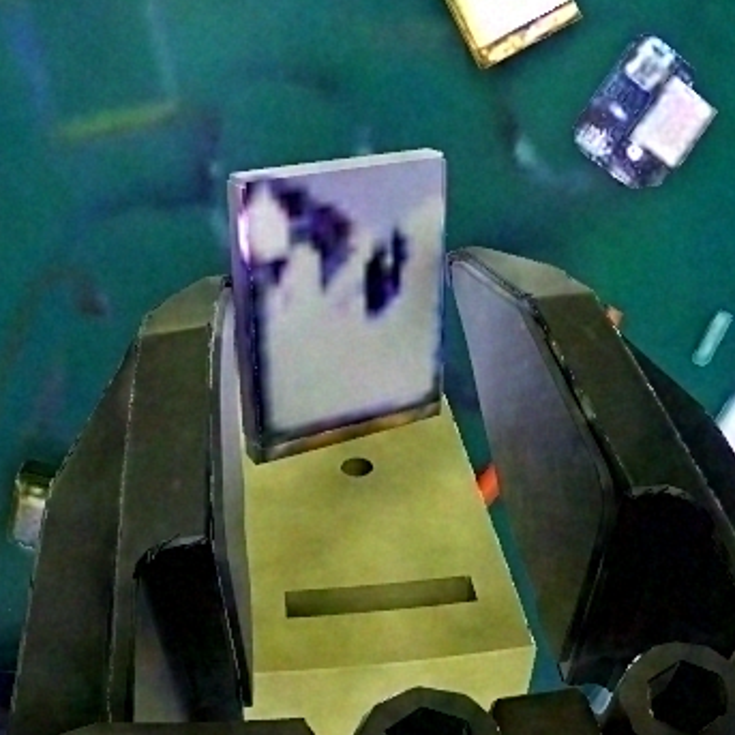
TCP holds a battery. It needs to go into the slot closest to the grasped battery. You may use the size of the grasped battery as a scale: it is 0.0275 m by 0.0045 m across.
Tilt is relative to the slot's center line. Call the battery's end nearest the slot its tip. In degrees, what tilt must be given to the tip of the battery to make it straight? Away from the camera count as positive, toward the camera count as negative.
+6.1°
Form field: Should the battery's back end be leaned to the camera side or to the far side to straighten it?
The back end should be leaned 6.1° to the camera side.
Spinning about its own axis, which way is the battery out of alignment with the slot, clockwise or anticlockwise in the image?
It's out anticlockwise.
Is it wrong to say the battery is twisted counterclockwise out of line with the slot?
No
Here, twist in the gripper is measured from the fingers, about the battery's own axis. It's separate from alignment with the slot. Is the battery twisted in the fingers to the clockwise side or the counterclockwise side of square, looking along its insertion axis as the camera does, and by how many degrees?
the counterclockwise side, 21.9 degrees
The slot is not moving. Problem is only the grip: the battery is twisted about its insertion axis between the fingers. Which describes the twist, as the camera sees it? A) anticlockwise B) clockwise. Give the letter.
A
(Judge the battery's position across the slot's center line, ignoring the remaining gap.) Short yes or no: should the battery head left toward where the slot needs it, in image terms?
No
